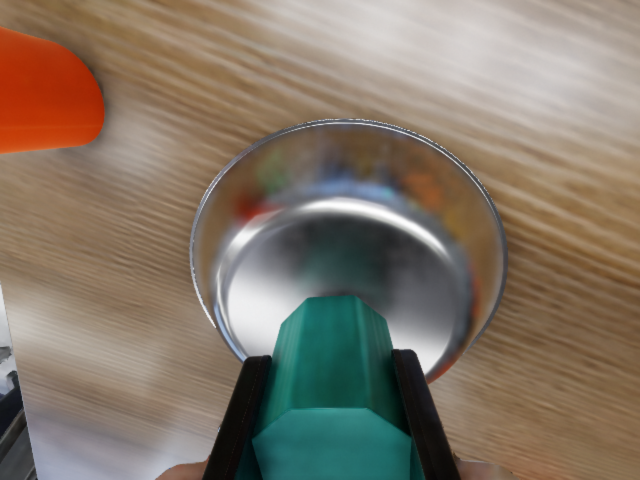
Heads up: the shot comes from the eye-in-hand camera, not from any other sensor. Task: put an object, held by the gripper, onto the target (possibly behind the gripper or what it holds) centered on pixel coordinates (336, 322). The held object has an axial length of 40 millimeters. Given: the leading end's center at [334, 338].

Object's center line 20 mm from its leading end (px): [333, 387]
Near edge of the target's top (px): [346, 201]
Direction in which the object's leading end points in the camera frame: [0.05, -0.38, 0.92]
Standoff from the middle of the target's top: 3.0 mm
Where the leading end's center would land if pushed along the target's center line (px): [334, 333]
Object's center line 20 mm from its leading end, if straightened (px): [330, 388]
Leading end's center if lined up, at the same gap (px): [336, 328]
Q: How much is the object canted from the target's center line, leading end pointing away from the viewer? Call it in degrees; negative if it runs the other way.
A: 2
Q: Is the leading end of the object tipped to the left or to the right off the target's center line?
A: Left
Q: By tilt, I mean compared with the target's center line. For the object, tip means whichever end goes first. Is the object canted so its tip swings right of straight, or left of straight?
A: Left
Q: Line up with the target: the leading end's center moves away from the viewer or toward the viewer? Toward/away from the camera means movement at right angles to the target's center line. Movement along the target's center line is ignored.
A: Toward
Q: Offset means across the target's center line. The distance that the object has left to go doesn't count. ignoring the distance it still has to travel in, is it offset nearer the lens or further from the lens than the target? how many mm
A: further from the lens, 5.1 mm
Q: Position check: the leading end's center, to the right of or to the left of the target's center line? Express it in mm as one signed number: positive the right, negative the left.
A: -0.5
